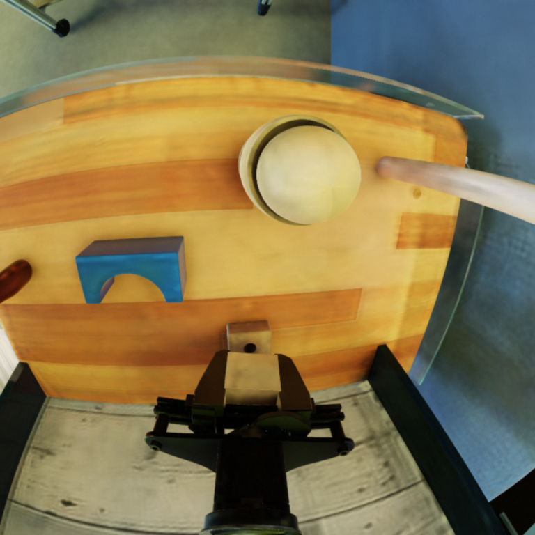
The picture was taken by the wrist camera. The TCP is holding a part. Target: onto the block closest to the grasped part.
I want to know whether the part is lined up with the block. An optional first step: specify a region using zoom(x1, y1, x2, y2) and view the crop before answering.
zoom(200, 300, 330, 430)
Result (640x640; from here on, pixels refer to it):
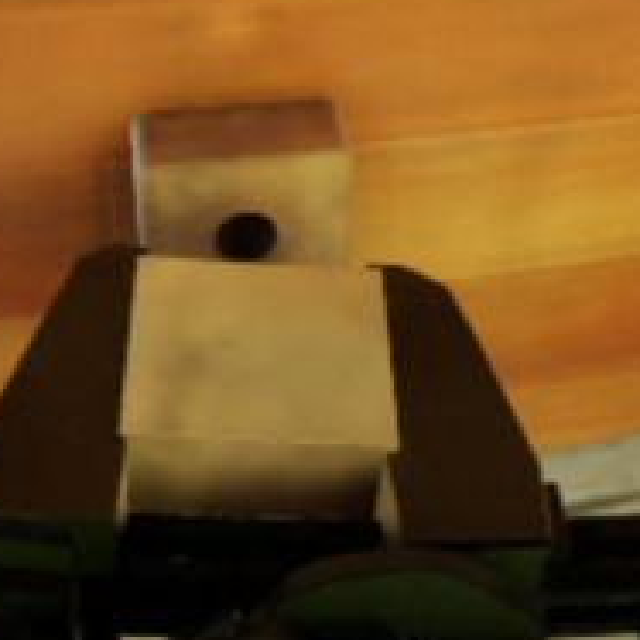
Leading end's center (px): (252, 344)
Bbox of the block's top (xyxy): [135, 151, 356, 325]
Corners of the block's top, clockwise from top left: (135, 169), (356, 151), (350, 306), (147, 325)
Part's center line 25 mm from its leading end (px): (251, 496)
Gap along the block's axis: 23 mm
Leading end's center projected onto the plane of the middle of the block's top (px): (230, 229)

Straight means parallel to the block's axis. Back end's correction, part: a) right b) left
a

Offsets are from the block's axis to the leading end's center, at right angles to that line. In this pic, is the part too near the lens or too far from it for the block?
Too near

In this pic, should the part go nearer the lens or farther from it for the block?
Farther

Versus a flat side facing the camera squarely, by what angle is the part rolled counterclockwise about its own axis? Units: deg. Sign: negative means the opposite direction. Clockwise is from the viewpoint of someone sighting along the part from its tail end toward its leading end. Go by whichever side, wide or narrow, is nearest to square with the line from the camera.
-3.3

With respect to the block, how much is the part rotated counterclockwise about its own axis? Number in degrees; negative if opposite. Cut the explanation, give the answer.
-4.4

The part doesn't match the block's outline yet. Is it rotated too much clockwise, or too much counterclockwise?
It's rotated too much clockwise.
